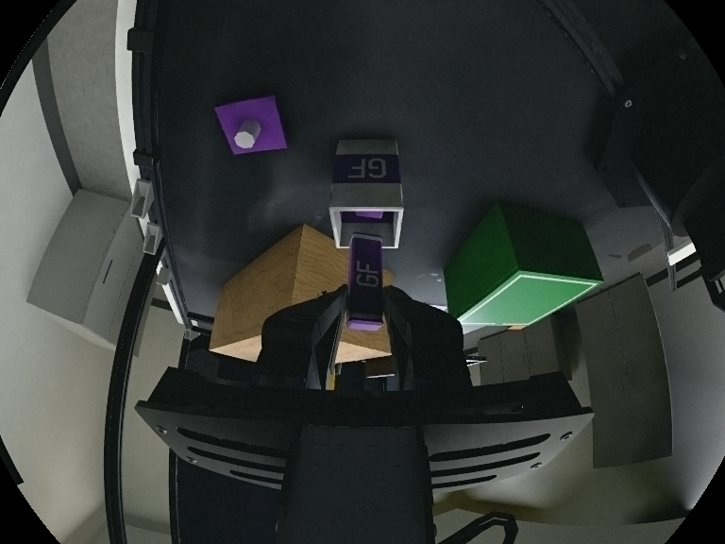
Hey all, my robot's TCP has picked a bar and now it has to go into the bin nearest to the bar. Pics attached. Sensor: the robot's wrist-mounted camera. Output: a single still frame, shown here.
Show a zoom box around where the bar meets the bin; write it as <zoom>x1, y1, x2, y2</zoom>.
<zoom>280, 150, 490, 360</zoom>
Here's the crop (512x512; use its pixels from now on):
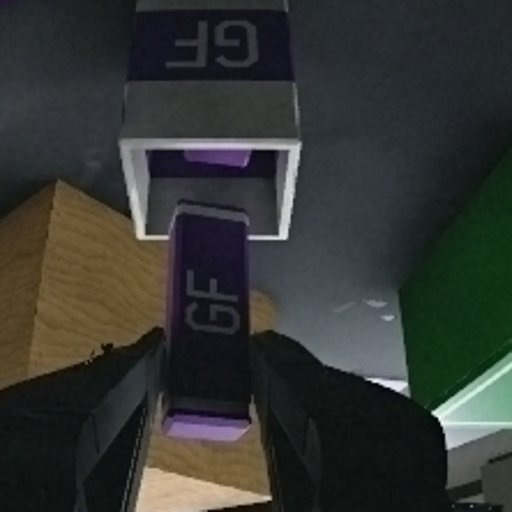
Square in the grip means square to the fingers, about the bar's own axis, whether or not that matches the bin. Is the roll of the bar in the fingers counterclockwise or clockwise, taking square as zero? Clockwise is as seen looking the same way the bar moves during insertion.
clockwise
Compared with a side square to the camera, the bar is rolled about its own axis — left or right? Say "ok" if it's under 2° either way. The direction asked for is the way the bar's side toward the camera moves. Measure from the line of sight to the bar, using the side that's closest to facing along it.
right
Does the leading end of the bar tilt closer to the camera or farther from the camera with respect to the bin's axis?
farther
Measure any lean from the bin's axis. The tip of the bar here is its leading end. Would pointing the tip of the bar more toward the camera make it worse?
No
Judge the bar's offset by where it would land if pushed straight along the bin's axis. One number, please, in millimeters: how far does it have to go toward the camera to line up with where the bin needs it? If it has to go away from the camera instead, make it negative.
-7.5 mm
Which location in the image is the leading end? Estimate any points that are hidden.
(208, 213)
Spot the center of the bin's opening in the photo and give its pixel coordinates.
(210, 195)
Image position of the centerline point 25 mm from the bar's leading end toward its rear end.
(207, 290)
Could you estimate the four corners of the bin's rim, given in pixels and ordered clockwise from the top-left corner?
(129, 148), (290, 148), (279, 236), (144, 236)
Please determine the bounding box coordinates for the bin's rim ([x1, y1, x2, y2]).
[129, 148, 290, 236]
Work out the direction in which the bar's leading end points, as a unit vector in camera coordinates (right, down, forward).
[0.02, -0.87, 0.50]
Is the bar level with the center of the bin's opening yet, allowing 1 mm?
no
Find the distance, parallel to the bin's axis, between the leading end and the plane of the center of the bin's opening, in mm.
11.7 mm
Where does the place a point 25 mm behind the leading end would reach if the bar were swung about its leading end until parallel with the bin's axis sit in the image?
(206, 291)
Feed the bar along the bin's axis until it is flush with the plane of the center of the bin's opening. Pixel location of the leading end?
(208, 180)
